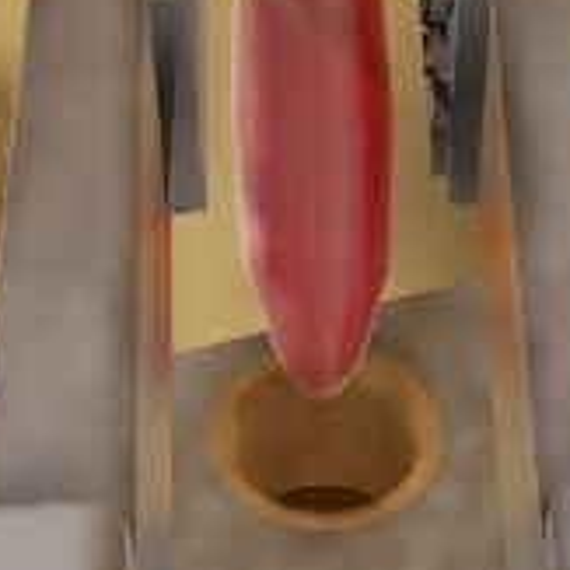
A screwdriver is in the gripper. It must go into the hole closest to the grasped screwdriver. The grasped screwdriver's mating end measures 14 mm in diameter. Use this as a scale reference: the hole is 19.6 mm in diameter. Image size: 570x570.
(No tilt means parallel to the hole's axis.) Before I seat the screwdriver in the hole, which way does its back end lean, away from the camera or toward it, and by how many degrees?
Away from the camera, by 3.7 degrees.
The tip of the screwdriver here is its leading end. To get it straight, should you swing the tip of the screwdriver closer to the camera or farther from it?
farther
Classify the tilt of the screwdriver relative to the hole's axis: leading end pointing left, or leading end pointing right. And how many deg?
Right, 1.1°
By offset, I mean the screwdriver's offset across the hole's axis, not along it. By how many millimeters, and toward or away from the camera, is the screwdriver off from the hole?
2.2 mm away from the camera.
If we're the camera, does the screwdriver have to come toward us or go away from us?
toward us
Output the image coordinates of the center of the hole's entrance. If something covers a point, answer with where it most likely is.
(324, 433)
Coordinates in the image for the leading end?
(321, 385)
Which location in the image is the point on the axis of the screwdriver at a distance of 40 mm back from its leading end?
(310, 62)
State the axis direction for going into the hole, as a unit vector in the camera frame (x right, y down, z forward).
[0.03, 0.72, 0.69]
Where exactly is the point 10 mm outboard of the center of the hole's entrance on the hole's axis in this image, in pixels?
(323, 366)
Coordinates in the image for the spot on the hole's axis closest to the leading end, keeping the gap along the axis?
(324, 403)
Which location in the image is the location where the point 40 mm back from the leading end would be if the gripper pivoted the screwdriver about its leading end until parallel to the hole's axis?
(319, 81)
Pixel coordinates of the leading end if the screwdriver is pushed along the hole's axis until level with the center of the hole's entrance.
(322, 416)
